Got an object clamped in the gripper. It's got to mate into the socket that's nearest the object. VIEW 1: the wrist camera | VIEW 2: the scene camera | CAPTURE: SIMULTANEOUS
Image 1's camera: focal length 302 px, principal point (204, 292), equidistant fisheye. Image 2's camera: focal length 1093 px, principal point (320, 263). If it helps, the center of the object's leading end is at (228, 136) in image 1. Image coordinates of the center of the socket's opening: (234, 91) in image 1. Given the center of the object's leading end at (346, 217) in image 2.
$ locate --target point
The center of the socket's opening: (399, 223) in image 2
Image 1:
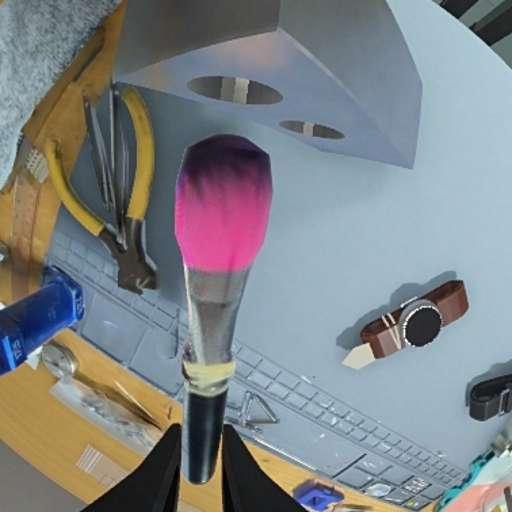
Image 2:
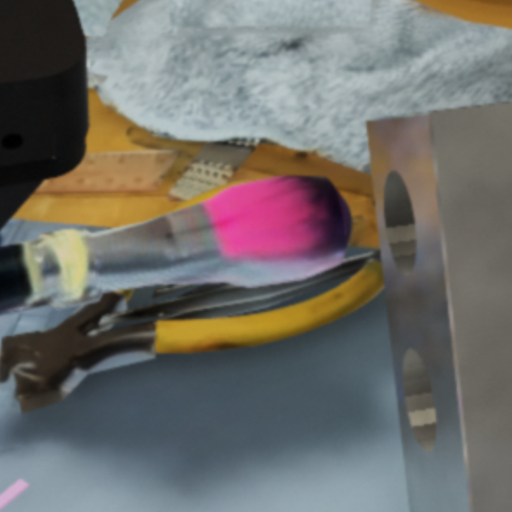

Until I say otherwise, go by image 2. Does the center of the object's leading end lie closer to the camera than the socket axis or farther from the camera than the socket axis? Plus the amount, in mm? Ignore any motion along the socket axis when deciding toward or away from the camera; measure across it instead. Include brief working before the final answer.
Image 2: leading end at (346, 217), socket at (399, 223)
Image 1: leading end at (228, 136), socket at (234, 91)
Let g be the gap along the axis, d the offset away from image 2's camera, and s the offset downward in image 2
s ≈ -3.0 mm
In image 2 it looks 11.2 mm out along the axis: 0.96 g + 0.27 d = 11.2
In image 1 it looks 0.1 mm across the axis (right is positive): -0.65 d + 0.76 s = 0.1
Solving: g = 12.7 mm, d = -3.7 mm
Answer: 3.7 mm closer
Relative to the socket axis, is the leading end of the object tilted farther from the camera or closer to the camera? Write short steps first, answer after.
If it were straight, the object would be seen about 77° from end-on
It's seen about 74° from end-on
Its back end leans 77 - 74 = 3° closer to the camera, so its leading end points farther from the camera
Answer: farther
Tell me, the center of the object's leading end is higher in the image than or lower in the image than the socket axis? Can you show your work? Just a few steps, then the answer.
Leading end at (346, 217), socket at (399, 223)
Gap along the axis ≈ 12.7 mm
Pushed straight in, it lands at (402, 210)
Its miss has a component of 13.2 px up in the image
Scale that way ≈ 4.46 px/mm
Offset = 13.2 / 4.46 = 3.0 mm
Answer: higher
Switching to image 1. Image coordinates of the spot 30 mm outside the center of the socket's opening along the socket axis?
(218, 204)
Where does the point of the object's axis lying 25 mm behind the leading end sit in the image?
(220, 238)
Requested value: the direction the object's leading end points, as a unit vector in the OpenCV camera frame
[0.07, -0.92, -0.37]
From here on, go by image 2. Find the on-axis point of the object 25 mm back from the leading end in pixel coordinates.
(236, 237)
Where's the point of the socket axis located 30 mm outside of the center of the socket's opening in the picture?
(269, 241)
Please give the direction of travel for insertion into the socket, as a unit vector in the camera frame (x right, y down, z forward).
[0.97, -0.14, 0.20]
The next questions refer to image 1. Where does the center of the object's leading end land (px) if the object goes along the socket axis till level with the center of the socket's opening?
(235, 87)
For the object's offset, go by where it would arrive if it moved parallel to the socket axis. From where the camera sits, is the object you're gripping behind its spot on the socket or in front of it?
In front
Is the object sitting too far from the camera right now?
No
